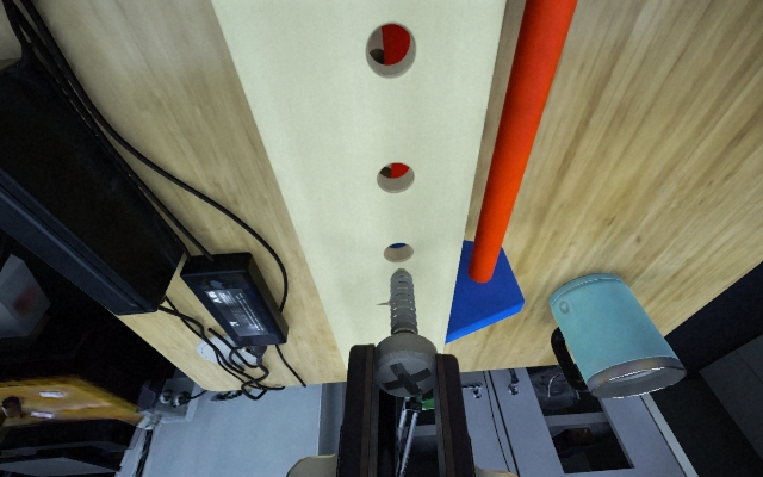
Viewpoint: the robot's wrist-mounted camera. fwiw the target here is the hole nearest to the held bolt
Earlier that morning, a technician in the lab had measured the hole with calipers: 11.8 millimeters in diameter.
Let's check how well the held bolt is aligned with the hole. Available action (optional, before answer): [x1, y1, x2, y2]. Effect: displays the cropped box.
[310, 230, 440, 360]
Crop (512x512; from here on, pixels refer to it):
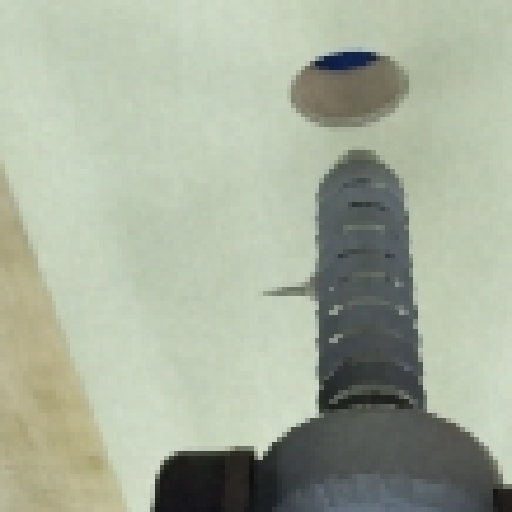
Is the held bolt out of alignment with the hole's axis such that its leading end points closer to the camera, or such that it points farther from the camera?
farther
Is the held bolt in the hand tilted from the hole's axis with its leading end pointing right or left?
right
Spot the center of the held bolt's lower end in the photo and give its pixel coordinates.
(359, 170)
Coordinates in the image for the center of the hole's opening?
(348, 91)
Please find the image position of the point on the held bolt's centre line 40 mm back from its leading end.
(375, 476)
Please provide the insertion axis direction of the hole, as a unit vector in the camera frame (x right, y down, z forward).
[-0.06, -0.73, 0.68]
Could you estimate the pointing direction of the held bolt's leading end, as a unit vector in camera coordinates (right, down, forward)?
[0.02, -0.51, 0.86]
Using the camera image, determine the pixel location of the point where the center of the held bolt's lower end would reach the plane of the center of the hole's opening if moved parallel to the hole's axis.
(348, 89)
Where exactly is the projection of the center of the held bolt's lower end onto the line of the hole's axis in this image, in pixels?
(359, 172)
